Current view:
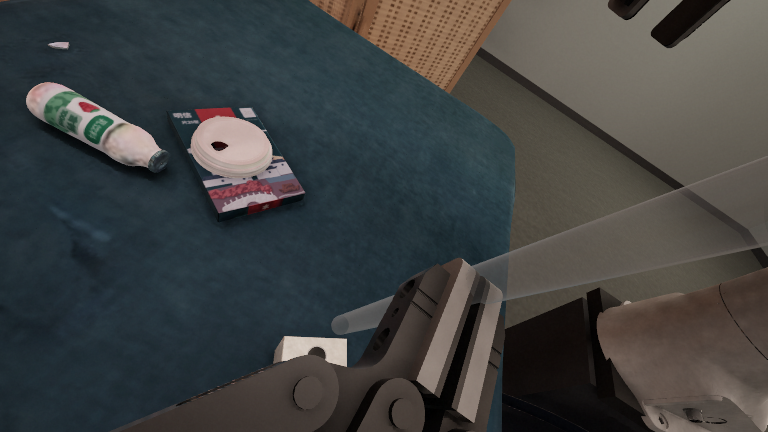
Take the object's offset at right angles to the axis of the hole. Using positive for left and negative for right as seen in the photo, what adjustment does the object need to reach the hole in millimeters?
-4 mm
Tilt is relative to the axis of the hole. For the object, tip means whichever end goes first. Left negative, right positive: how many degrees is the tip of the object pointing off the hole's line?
-2.2°
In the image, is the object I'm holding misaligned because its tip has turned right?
No
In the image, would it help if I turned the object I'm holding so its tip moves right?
Yes
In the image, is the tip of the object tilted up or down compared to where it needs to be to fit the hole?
up
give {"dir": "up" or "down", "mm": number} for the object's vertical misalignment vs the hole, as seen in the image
{"dir": "up", "mm": 2}
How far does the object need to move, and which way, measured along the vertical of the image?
2 mm toward the bottom
